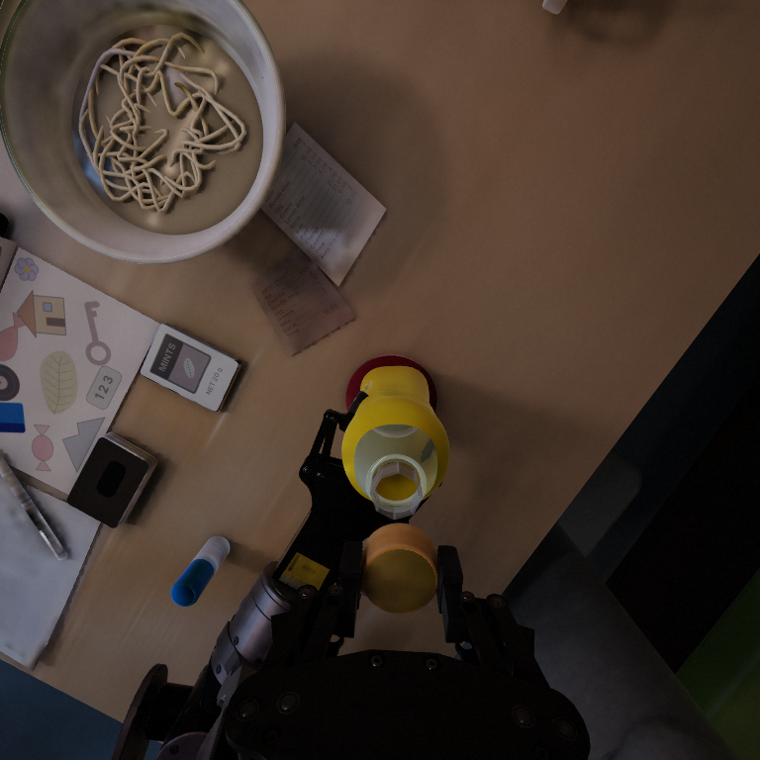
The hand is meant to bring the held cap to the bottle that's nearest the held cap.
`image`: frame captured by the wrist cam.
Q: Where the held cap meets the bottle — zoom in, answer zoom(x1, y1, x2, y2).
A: zoom(280, 440, 480, 640)
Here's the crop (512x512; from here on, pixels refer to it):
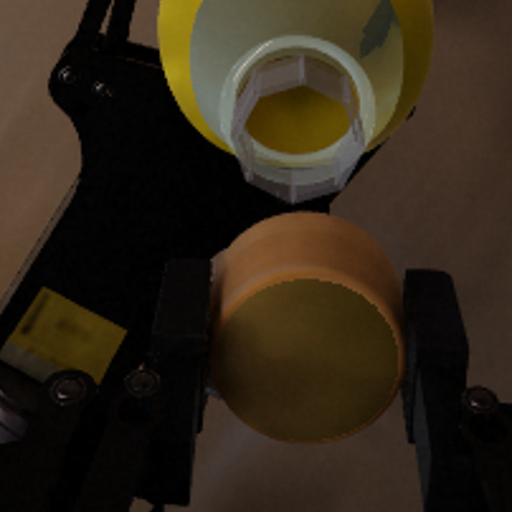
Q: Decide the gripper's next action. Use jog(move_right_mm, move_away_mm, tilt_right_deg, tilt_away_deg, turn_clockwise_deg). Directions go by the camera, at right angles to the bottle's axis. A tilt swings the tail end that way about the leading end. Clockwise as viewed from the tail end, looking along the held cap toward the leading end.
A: jog(-0.4, -12.7, 0, -1, 0)
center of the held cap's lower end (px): (305, 297)
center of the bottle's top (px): (298, 141)
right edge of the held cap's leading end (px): (400, 295)
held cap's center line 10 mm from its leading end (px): (306, 335)
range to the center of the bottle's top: 21.8 cm
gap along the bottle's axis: 31 mm
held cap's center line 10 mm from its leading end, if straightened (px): (306, 334)
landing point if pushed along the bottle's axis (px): (302, 202)
